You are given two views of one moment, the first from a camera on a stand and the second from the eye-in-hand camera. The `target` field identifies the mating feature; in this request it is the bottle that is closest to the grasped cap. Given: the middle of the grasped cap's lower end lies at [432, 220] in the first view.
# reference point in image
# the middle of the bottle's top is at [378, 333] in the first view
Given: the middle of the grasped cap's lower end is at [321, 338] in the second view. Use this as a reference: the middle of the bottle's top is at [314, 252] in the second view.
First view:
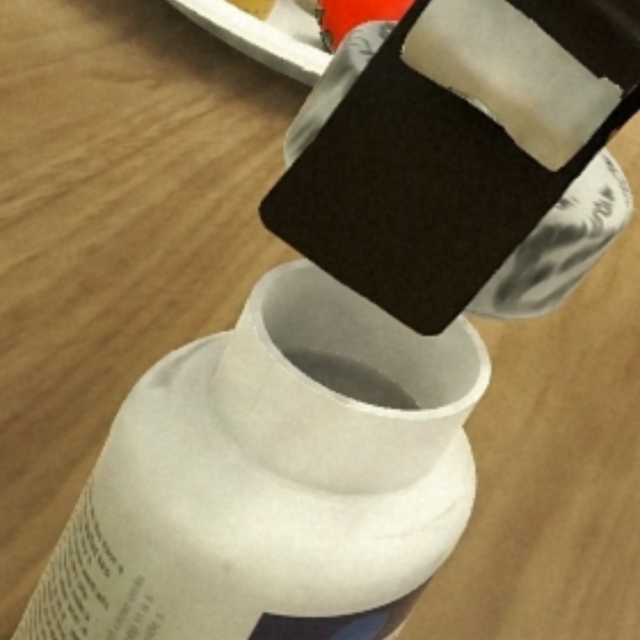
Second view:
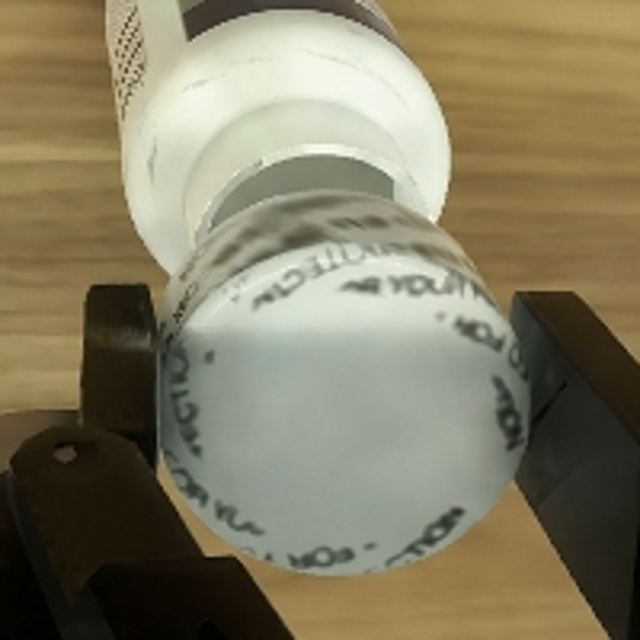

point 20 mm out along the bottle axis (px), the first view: [445, 211]
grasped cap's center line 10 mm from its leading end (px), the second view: [336, 384]
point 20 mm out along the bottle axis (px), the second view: [346, 346]
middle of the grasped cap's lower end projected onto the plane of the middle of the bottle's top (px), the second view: [297, 259]
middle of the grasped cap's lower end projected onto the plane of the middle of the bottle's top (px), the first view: [376, 321]
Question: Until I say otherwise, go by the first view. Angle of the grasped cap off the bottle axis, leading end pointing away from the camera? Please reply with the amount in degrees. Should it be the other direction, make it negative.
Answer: -1
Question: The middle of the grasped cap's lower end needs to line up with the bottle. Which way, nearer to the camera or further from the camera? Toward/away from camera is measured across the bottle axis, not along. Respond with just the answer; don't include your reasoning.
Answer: nearer
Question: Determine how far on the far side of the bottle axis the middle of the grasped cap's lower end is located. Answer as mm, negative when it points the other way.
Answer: 2.2
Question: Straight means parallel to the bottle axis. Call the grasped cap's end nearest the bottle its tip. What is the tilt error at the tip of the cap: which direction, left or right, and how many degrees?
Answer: Left, 6°
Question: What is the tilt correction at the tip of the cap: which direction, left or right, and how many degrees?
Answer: Right, 6°
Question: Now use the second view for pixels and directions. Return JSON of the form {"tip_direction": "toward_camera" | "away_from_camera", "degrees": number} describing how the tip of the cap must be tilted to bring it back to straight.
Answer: {"tip_direction": "toward_camera", "degrees": 6}
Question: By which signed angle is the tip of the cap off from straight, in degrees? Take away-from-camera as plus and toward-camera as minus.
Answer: +6°
